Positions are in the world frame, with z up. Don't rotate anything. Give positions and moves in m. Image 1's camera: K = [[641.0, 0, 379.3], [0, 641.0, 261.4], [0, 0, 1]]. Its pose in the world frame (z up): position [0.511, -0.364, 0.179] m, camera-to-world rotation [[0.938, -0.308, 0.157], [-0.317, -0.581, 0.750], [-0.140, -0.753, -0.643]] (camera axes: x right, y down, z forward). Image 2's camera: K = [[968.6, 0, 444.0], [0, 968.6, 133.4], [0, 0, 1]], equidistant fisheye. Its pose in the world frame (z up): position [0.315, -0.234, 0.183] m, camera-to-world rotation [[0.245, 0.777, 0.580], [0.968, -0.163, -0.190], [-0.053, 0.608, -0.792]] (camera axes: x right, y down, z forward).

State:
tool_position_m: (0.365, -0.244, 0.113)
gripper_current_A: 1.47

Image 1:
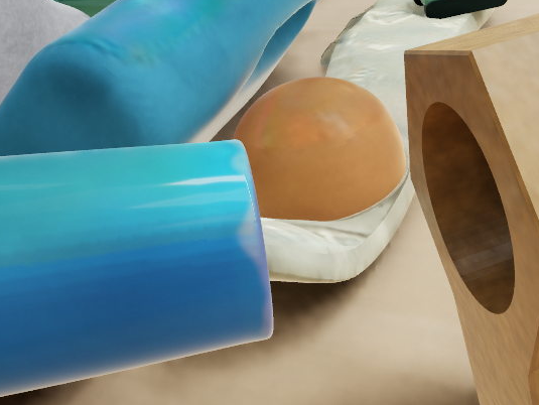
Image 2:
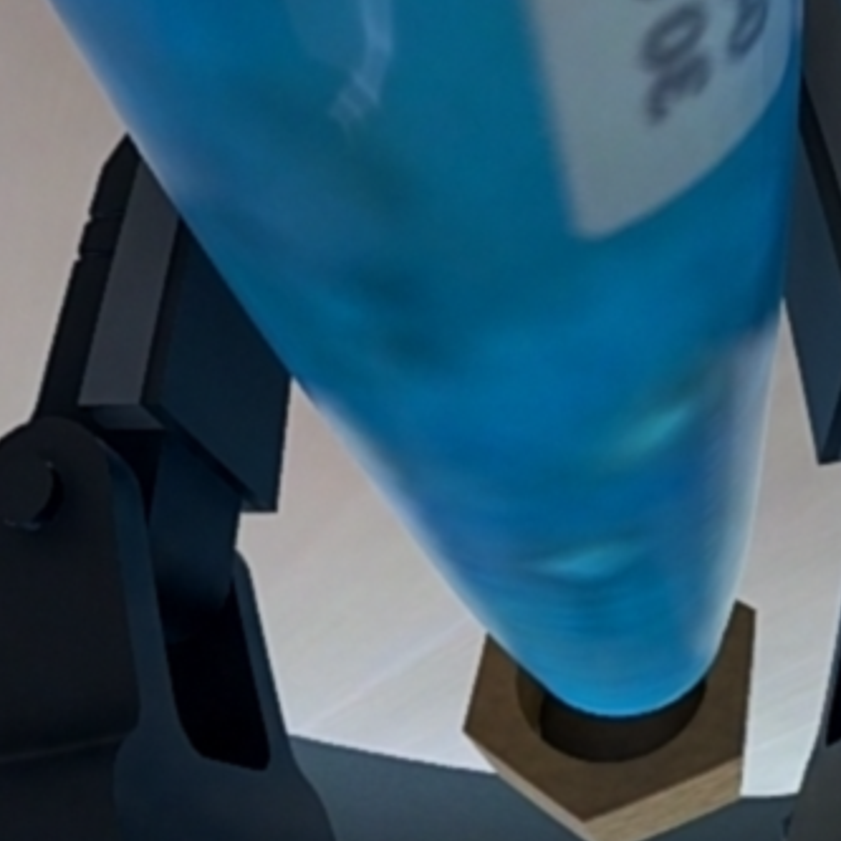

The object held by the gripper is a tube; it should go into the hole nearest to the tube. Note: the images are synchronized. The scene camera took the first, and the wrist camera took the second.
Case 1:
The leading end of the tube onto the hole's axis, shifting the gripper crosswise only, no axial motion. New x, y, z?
(0.365, -0.251, 0.109)

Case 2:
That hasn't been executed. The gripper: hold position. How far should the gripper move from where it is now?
(0.000, 0.000, 0.000)
